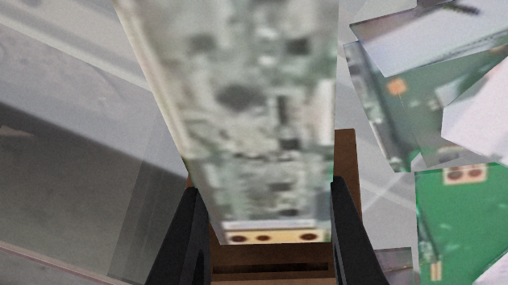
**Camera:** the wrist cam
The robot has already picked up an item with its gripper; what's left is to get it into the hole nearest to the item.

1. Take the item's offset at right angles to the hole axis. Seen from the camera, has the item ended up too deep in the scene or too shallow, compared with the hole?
Too deep

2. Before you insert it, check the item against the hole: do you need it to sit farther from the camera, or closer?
Closer

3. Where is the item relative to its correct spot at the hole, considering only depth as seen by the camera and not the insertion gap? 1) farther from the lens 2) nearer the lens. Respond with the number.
1

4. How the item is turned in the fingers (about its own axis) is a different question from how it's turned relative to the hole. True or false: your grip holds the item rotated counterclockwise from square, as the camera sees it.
False

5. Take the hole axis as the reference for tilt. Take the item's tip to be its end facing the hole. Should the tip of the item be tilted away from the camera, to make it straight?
No

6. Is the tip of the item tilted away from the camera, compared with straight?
Yes

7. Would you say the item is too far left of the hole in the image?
No

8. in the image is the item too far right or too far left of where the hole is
too far right

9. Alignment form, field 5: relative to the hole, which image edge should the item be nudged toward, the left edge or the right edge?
Left edge
